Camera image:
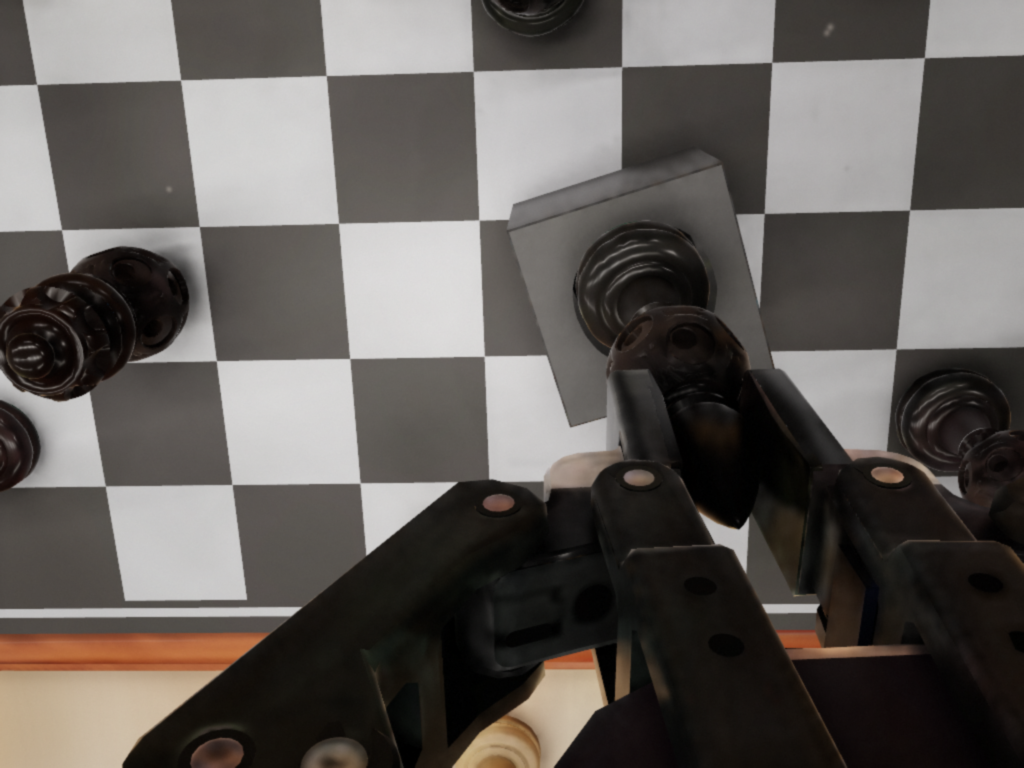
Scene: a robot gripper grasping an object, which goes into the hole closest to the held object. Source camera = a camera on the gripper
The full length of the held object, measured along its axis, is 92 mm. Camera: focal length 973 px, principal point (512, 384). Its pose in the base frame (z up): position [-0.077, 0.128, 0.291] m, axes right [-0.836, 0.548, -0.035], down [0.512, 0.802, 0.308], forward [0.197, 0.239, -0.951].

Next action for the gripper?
Tilt the object's rear end 4° to the left and 12° toward the top of the picture, pivoting on its leading end. Move the object 2.5 mm to the right and 4.8 mm toward the bottom of the picture. Then push it straight in.
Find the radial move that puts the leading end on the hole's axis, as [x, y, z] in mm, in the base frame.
[0.5, 5.4, 0.0]
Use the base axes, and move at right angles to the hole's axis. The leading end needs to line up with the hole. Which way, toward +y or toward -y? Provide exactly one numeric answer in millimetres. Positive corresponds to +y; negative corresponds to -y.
5.4
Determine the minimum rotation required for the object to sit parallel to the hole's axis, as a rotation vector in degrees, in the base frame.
[12, -3, 0]
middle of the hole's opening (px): (645, 295)
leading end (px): (636, 279)
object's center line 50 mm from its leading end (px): (679, 389)
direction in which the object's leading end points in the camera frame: [-0.04, -0.50, 0.87]
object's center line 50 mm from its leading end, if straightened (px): (661, 337)
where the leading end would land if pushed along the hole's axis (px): (635, 275)
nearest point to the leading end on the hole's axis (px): (647, 300)
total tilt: 13°
